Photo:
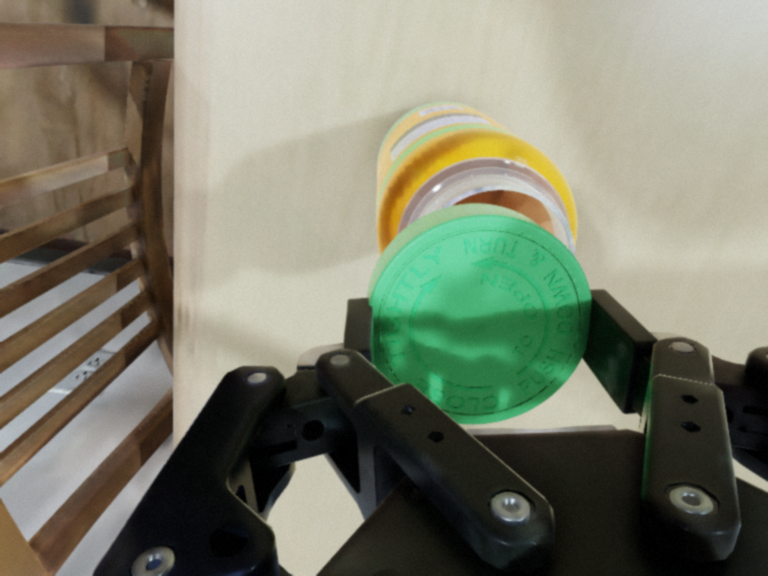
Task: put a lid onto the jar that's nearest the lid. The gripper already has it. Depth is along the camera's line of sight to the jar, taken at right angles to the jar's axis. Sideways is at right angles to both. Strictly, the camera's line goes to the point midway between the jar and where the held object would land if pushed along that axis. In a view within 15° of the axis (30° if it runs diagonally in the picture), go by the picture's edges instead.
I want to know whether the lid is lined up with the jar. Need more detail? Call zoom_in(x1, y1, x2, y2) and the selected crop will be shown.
zoom_in(280, 100, 630, 450)
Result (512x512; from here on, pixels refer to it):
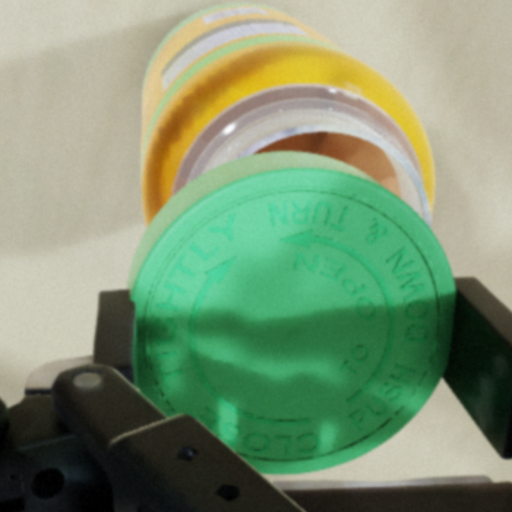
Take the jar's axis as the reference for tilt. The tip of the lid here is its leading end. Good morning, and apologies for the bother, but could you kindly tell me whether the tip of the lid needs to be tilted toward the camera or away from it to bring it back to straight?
Toward
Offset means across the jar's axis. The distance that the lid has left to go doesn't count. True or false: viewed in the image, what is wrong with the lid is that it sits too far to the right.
False
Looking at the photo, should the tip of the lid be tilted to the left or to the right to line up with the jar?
To the right.
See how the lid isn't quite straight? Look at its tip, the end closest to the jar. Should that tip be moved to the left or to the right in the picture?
Right
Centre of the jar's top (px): (312,242)
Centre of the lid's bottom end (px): (276,301)
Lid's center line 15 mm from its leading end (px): (289,326)
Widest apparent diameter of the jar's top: 240 px
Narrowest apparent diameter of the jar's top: 214 px
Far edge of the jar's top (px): (349,336)
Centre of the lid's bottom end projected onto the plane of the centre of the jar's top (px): (262,257)
